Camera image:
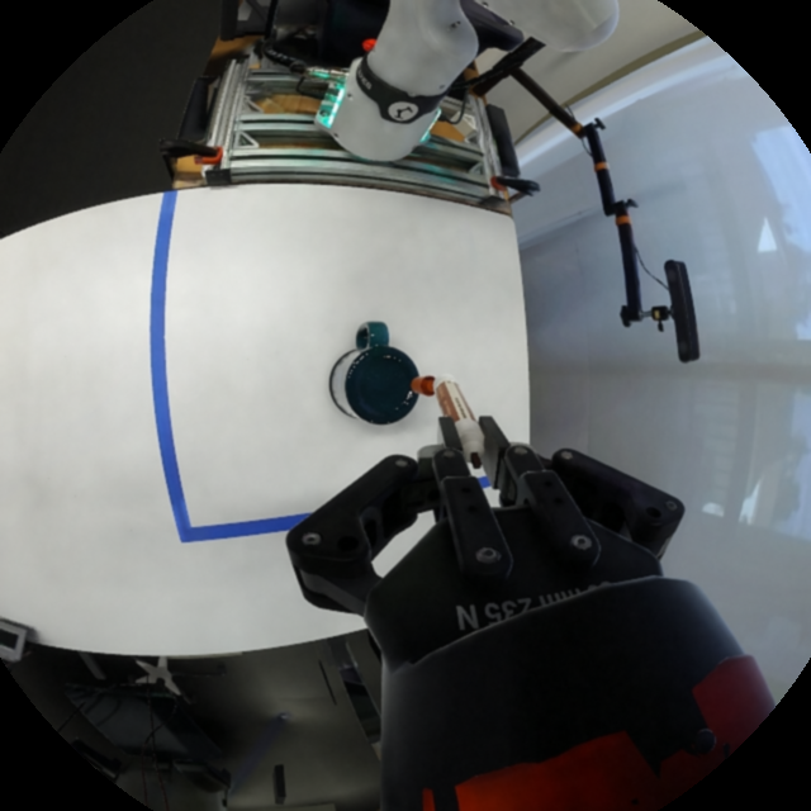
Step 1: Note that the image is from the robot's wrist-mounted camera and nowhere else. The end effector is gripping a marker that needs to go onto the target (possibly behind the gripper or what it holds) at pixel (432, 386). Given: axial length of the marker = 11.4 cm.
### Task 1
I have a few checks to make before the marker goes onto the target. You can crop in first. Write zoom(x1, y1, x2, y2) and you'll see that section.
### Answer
zoom(370, 310, 500, 440)
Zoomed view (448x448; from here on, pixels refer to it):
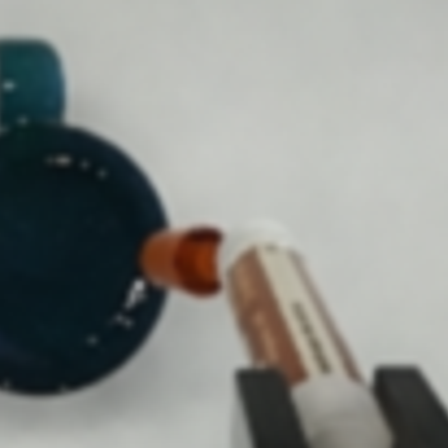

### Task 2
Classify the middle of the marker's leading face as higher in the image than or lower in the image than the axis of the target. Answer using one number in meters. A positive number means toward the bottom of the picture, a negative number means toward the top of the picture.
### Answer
-0.0017

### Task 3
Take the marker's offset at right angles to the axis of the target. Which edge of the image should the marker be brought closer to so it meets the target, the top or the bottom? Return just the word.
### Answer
bottom

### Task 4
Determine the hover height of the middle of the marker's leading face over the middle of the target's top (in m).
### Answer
0.0339

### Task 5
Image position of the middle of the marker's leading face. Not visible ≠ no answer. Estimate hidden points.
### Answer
(257,258)

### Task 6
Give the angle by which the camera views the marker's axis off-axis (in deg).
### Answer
20

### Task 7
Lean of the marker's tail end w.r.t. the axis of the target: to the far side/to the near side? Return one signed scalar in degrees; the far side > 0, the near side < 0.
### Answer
-21

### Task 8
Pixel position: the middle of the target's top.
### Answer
(215,262)

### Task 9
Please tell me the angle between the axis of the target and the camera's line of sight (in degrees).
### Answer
28

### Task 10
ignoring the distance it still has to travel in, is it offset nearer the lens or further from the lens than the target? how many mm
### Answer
nearer the lens, 7.9 mm

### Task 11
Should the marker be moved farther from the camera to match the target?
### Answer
Yes

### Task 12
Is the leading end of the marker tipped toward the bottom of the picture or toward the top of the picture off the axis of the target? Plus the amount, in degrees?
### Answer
18° up

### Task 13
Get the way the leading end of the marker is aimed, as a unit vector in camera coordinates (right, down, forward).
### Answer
[-0.02, -0.37, 0.93]
